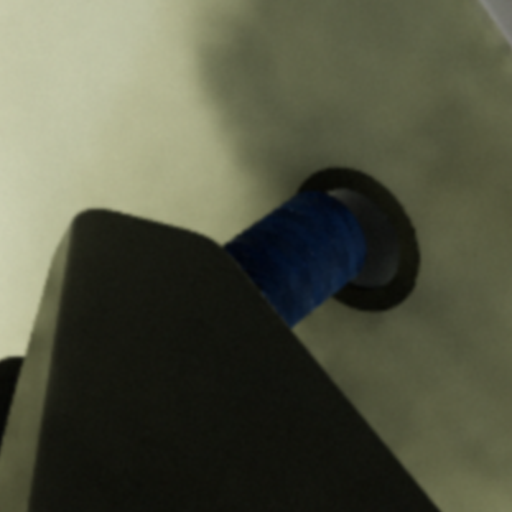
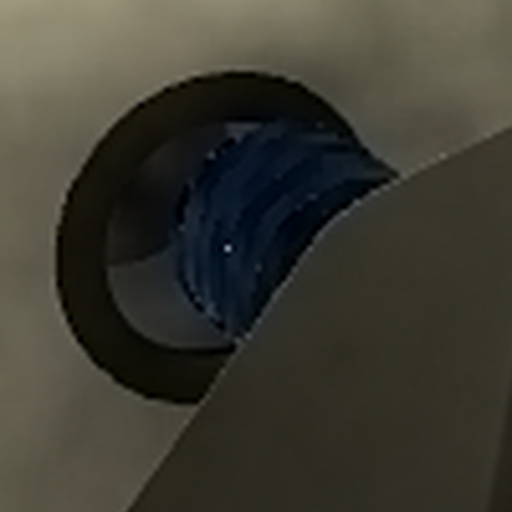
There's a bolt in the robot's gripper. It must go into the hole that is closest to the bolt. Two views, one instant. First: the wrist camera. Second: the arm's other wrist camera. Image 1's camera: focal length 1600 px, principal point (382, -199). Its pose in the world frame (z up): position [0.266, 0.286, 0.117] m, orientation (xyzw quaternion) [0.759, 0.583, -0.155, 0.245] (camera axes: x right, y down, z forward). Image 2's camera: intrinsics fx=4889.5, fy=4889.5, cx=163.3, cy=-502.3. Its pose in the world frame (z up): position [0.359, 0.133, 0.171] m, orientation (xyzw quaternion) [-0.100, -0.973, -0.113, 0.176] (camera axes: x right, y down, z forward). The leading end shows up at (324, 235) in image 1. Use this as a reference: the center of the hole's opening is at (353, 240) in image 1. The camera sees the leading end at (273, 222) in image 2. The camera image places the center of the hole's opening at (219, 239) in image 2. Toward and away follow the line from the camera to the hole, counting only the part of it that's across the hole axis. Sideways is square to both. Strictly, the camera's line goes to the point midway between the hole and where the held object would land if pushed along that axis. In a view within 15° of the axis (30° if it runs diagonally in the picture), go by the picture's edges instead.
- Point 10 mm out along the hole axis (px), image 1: (284, 294)
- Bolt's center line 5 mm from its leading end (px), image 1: (290, 261)
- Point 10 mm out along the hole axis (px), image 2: (328, 334)
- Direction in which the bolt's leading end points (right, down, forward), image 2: [-0.38, -0.19, 0.91]
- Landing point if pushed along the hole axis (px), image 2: (249, 202)
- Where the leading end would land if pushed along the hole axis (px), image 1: (339, 224)
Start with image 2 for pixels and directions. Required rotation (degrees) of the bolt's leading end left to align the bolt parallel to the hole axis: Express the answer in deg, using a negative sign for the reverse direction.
-1
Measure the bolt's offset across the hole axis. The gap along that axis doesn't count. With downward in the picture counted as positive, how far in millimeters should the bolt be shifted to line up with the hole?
+1.2 mm
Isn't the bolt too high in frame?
Yes
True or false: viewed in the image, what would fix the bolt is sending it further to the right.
False
